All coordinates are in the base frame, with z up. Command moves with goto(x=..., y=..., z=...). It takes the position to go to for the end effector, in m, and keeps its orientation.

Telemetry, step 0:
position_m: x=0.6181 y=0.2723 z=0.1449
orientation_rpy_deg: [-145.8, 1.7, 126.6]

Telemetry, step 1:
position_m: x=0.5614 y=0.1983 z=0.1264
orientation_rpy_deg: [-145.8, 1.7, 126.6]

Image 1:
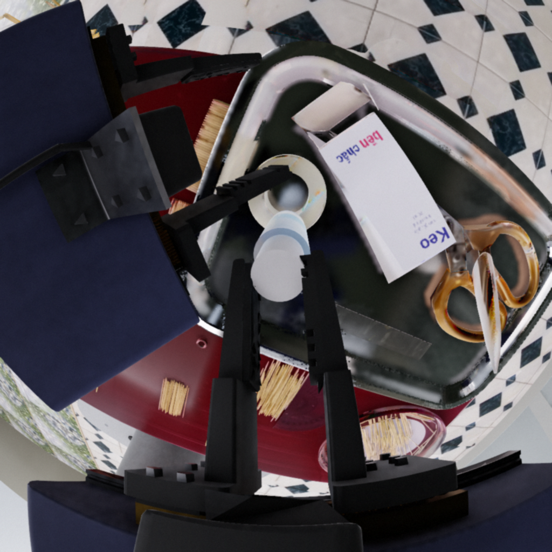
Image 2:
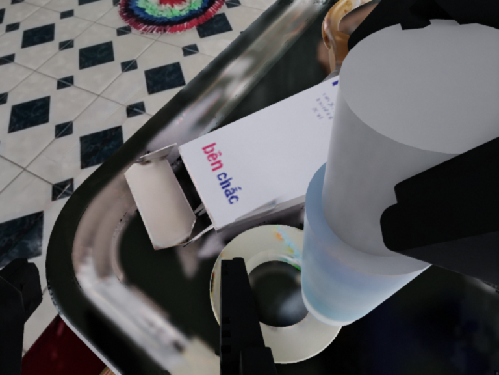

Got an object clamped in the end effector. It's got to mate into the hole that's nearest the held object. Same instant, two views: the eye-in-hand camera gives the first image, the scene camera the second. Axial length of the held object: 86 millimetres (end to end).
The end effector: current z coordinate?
0.1264 m

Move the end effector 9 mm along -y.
goto(x=0.5614, y=0.1893, z=0.1264)
